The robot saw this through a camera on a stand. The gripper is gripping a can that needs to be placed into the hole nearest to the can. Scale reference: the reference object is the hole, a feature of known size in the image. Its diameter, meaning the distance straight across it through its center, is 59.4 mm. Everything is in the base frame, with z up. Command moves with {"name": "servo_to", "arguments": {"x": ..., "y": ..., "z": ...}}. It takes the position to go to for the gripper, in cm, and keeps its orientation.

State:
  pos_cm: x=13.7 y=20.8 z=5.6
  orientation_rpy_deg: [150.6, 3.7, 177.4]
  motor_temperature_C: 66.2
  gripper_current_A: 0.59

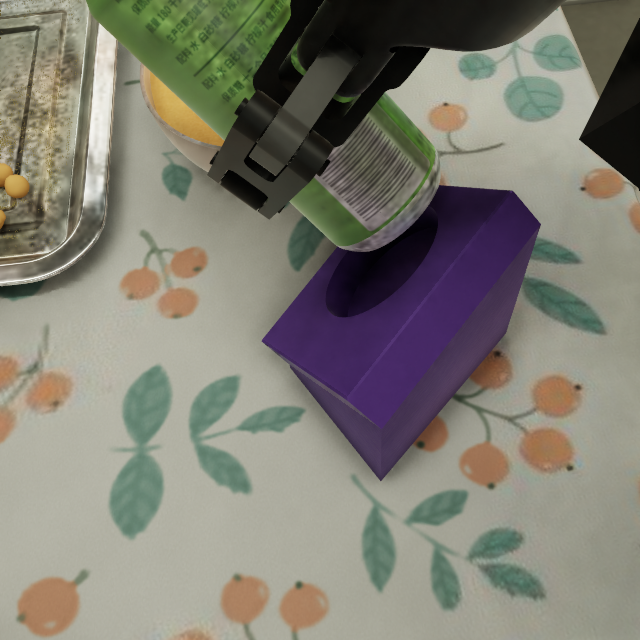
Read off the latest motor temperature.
66.2 C

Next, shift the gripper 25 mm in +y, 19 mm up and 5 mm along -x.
{"name": "servo_to", "arguments": {"x": 13.2, "y": 23.3, "z": 7.5}}
